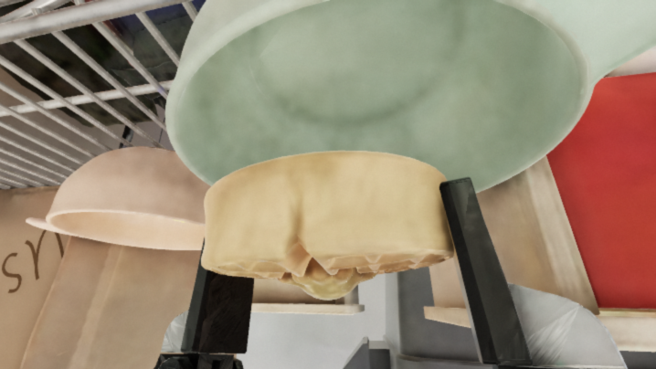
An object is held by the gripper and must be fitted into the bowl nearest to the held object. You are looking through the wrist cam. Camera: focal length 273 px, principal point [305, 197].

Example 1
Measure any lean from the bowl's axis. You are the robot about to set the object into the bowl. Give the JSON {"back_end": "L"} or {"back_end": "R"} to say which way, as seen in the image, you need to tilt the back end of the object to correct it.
{"back_end": "L"}

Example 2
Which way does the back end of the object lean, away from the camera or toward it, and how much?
Away from the camera, 3 degrees.

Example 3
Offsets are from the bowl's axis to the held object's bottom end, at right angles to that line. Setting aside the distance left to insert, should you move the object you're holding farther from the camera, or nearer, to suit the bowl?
Farther
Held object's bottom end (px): [322, 199]
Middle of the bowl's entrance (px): [352, 166]
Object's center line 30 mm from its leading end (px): [328, 295]
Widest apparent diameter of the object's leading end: 236 px
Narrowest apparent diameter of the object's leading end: 77 px
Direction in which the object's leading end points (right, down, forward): [-0.04, -0.95, 0.32]
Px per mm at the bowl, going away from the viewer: 1.3
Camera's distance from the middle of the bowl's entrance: 9.7 cm
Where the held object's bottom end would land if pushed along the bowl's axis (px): [322, 165]
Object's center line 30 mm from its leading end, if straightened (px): [323, 295]
